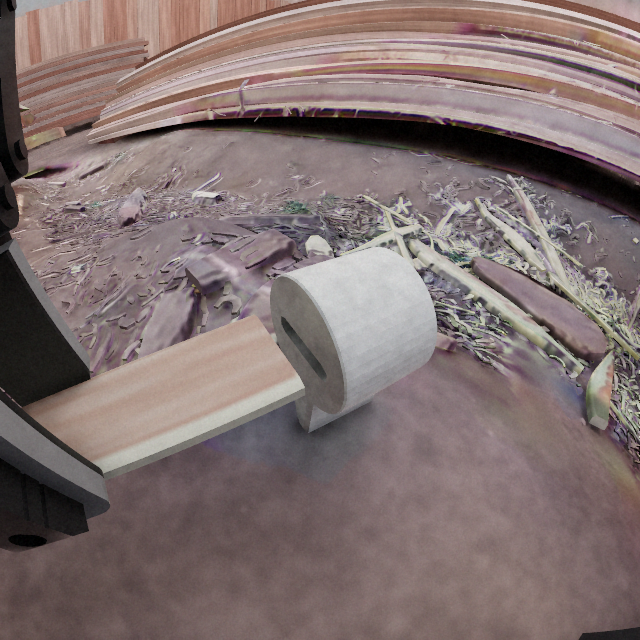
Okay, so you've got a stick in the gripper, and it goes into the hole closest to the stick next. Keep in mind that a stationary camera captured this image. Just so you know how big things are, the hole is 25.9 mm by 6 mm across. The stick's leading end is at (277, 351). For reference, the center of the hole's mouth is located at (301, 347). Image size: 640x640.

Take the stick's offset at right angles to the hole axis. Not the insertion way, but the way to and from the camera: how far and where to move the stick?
18 mm farther from the camera

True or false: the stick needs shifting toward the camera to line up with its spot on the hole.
False

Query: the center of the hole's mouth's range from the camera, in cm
9.4 cm

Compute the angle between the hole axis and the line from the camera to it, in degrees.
70

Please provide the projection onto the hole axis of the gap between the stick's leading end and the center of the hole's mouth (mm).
12

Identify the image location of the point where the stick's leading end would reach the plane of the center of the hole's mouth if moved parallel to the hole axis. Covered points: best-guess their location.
(323, 332)
